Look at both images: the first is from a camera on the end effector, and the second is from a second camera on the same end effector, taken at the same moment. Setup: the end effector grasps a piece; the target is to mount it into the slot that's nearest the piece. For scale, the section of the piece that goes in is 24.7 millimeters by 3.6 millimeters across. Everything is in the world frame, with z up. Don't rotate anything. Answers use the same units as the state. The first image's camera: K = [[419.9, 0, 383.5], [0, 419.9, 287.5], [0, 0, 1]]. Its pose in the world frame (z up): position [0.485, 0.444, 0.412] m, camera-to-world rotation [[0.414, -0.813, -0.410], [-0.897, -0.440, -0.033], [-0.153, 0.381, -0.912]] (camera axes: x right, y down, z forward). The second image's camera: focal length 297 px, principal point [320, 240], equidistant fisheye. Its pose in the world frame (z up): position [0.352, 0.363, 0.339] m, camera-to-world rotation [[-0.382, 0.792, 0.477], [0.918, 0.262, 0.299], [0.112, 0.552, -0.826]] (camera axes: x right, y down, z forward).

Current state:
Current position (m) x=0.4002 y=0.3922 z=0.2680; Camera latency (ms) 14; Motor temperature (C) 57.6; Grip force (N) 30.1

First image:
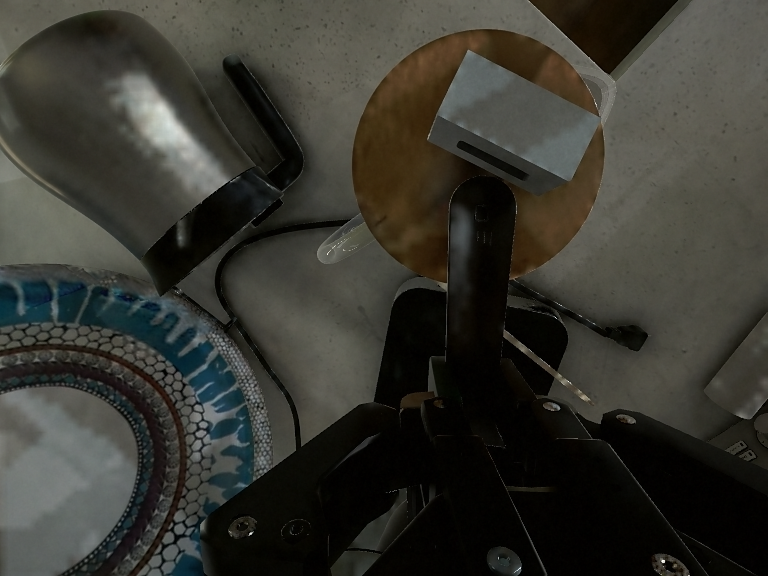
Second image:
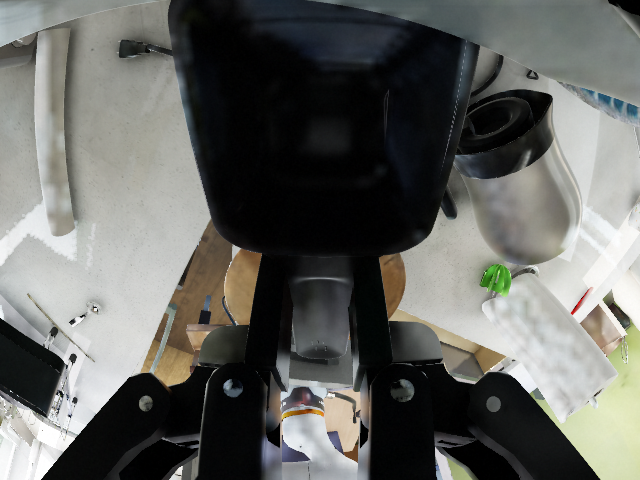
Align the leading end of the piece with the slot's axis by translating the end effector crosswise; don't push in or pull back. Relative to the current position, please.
x=-0.0006 y=-0.0005 z=-0.0013
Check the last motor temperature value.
57.6 C
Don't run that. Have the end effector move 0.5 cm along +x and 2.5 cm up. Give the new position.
x=0.4052 y=0.3922 z=0.2930
